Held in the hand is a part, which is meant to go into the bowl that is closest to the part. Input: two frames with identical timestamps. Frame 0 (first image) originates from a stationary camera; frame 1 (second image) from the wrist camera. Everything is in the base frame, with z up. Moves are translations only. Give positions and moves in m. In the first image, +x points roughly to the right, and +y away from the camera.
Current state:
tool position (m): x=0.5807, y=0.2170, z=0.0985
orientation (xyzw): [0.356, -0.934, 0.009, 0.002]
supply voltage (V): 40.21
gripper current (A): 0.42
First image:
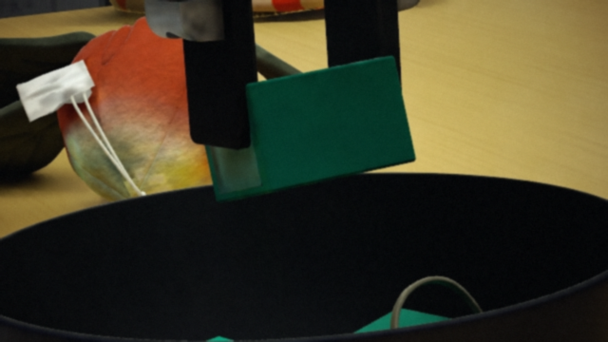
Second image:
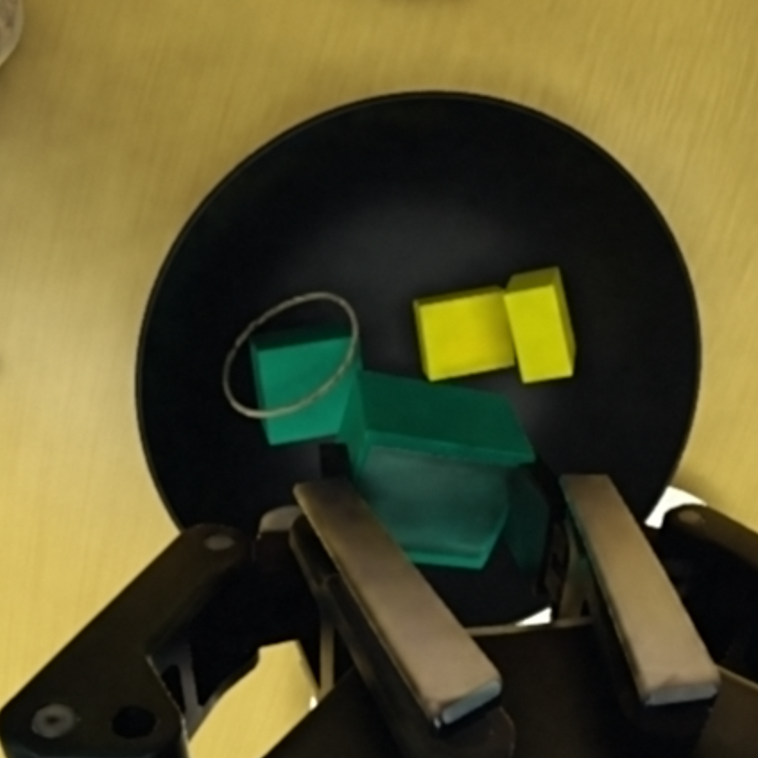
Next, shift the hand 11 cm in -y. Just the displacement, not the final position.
x=0.0000, y=-0.1100, z=0.0000

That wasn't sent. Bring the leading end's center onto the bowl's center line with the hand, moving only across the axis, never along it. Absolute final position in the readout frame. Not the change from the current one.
x=0.5766, y=0.2064, z=0.0985
